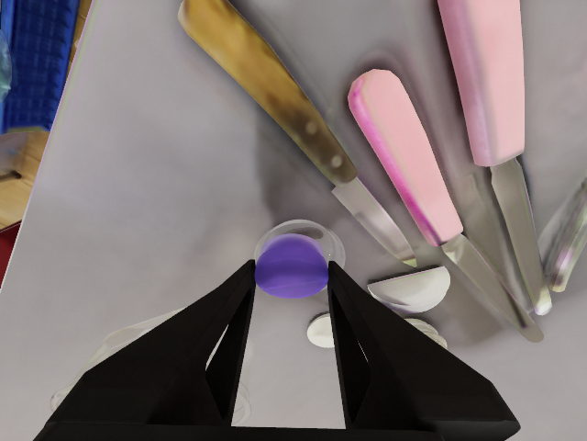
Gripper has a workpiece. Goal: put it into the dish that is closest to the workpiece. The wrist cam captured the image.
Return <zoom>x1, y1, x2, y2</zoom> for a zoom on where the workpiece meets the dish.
<zoom>200, 140, 390, 330</zoom>
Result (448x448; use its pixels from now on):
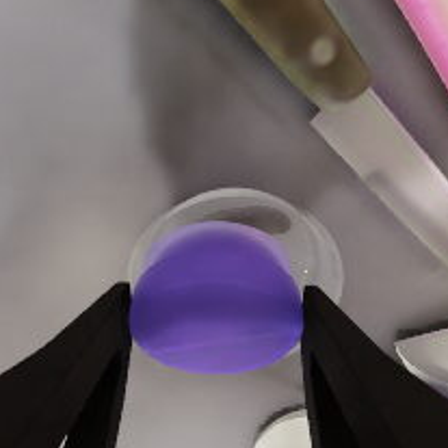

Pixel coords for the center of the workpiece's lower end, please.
[217, 270]

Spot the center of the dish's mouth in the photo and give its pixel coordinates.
[234, 286]

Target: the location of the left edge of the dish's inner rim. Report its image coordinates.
[132, 290]

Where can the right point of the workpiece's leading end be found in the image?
[290, 270]

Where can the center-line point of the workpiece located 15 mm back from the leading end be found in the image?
[216, 321]

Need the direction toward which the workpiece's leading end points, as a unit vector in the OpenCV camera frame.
[0.02, -0.68, 0.73]

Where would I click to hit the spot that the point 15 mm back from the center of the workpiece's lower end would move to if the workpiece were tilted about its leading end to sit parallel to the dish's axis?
[217, 308]

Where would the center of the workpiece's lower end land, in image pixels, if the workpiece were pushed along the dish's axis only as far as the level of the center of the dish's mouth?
[217, 256]

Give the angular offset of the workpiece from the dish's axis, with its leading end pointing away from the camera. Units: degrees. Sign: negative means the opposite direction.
-17

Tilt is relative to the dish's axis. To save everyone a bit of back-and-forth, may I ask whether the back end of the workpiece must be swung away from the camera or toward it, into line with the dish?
Toward

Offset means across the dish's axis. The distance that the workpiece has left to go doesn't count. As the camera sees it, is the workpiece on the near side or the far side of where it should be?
the near side

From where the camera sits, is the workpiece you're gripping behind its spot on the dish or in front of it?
In front
